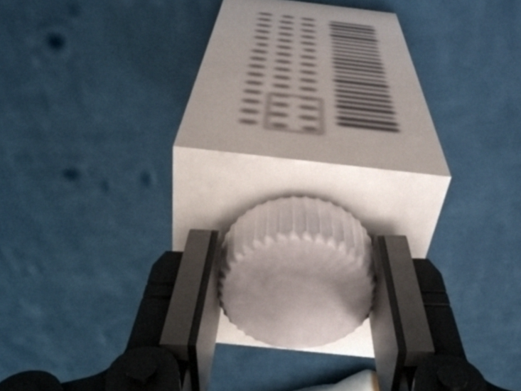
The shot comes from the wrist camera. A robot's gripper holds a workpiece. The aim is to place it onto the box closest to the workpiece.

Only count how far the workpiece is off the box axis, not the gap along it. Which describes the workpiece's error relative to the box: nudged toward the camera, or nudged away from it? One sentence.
It's nudged toward the camera.

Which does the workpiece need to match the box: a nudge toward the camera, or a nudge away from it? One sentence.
It needs a nudge away from the camera.

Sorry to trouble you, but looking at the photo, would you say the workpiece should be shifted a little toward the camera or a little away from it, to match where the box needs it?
away
